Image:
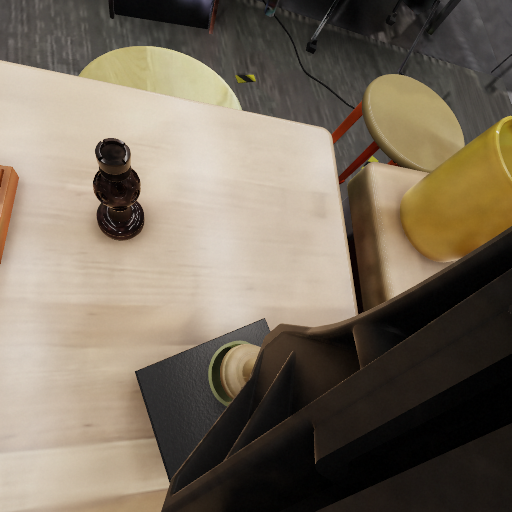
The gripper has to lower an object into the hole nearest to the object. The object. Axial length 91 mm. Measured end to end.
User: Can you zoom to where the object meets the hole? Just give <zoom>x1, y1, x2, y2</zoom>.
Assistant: <zoom>170, 310, 290, 430</zoom>
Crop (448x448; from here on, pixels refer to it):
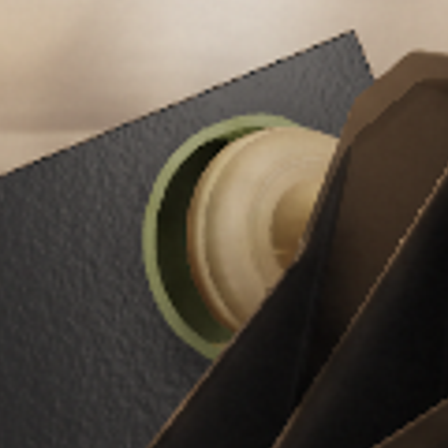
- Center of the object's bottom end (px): (278, 236)
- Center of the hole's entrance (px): (259, 238)
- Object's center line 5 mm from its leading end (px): (293, 235)
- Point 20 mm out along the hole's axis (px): (299, 238)
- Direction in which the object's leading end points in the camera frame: [-0.46, 0.32, 0.83]
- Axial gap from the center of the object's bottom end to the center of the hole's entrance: 4.4 mm
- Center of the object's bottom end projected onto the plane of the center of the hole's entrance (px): (270, 236)
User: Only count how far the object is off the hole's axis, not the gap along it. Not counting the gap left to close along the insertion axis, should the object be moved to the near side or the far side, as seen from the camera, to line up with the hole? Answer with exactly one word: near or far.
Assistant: near
